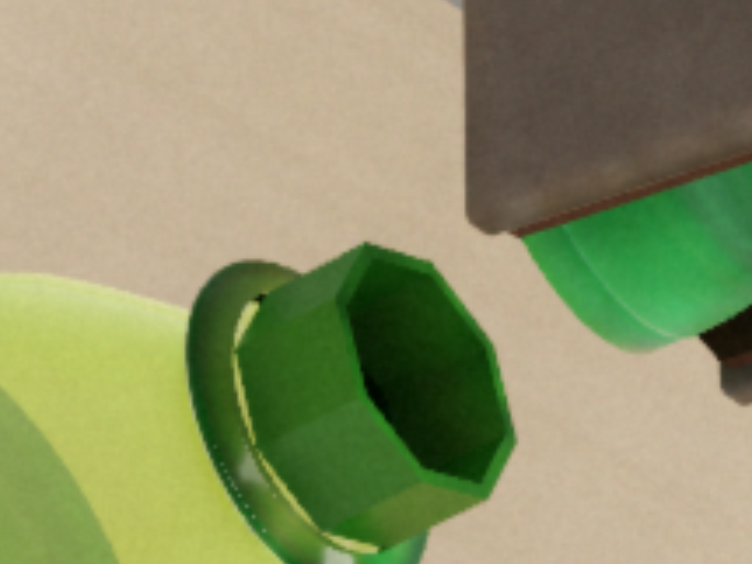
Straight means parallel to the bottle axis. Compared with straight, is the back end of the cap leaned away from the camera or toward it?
Away from the camera
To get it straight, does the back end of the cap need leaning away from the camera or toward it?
Toward the camera
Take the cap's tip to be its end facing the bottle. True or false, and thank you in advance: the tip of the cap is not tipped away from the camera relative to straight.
True
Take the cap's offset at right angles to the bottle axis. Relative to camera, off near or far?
Far
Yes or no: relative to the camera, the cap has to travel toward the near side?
Yes
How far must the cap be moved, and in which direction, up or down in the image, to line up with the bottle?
7.1 mm down
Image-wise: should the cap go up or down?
Down
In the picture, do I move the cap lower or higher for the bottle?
Move it lower in the picture.
